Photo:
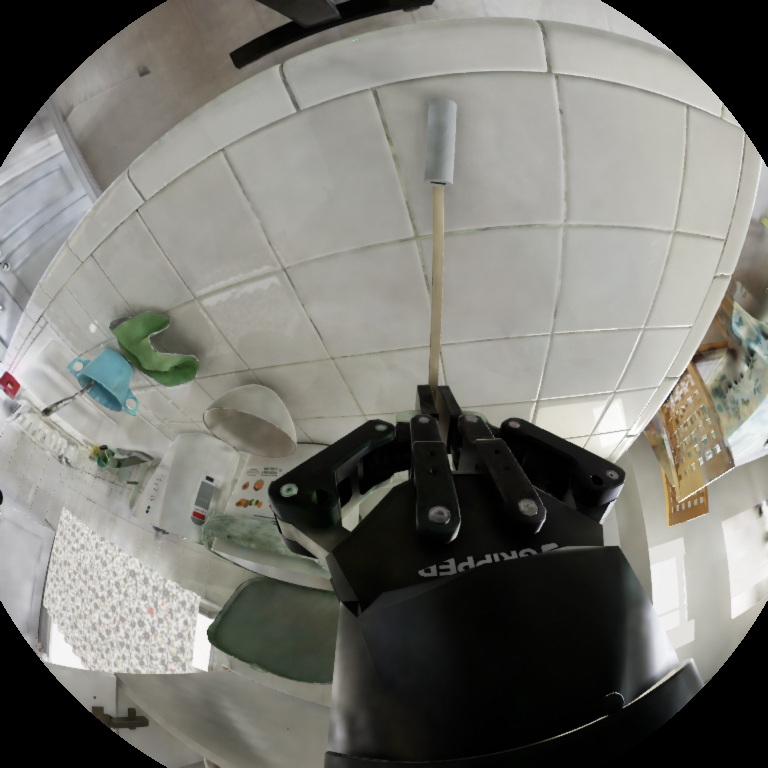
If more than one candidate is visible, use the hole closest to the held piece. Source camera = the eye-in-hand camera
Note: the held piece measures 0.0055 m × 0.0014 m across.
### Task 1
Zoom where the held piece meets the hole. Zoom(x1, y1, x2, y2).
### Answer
zoom(390, 170, 490, 270)
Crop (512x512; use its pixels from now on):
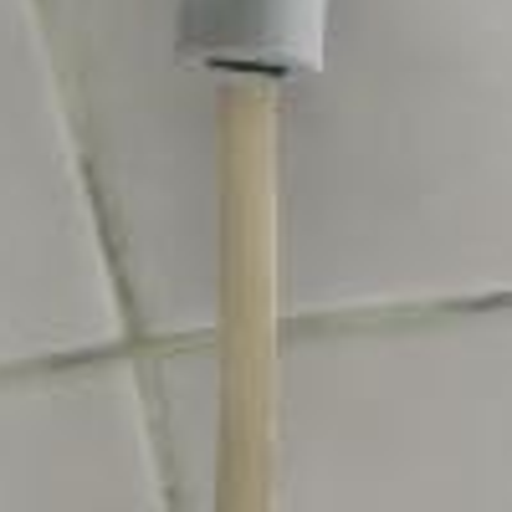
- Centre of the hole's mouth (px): [246, 66]
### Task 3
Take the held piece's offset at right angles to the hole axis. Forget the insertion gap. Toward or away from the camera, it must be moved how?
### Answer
Away from the camera
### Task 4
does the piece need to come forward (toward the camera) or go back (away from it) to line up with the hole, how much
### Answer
back, 3.6 mm
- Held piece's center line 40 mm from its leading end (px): [245, 466]
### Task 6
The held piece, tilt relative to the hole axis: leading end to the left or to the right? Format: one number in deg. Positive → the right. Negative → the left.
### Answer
-4
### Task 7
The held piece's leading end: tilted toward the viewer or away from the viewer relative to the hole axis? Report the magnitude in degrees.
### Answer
Away, 2°
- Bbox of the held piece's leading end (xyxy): [217, 82, 274, 90]
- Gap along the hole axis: 0.31 cm
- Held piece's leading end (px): [245, 86]
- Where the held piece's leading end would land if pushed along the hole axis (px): [247, 58]
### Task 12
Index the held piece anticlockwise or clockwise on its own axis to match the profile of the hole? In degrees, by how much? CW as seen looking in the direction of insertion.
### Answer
Hard to tell from this view: probably between 3° clockwise and 40° anticlockwise. A closer look or another angle would help.
